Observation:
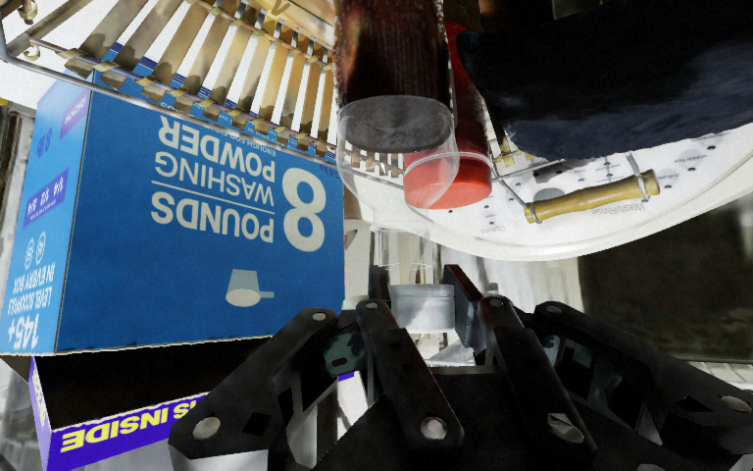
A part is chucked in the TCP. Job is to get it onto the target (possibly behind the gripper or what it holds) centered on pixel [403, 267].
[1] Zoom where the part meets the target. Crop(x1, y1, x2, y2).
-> crop(360, 230, 500, 370)
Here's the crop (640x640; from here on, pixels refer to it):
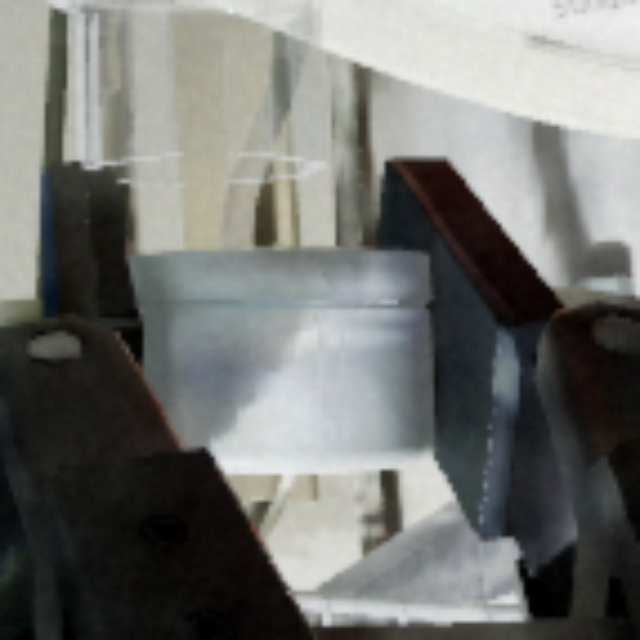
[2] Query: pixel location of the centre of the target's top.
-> (199, 170)
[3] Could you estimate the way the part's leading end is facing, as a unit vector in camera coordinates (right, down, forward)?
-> [-0.01, -0.98, 0.20]
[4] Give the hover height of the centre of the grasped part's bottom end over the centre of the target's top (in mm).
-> 9.6 mm
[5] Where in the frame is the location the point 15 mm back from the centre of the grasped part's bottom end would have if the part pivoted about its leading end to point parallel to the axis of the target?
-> (274, 414)
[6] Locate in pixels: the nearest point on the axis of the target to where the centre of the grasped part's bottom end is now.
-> (202, 263)
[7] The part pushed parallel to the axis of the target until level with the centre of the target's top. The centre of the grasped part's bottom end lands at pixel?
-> (263, 159)
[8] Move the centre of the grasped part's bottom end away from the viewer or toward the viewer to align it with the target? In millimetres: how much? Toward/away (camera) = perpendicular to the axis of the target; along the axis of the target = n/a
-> Unclear from this view: somewhere between 4.0 mm away and 20.0 mm away. I'd look again from closer, or from another side.
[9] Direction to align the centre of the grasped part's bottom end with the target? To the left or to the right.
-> left
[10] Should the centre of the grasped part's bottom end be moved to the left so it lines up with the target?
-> yes
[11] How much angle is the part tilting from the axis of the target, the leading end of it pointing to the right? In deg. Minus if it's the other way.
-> 1
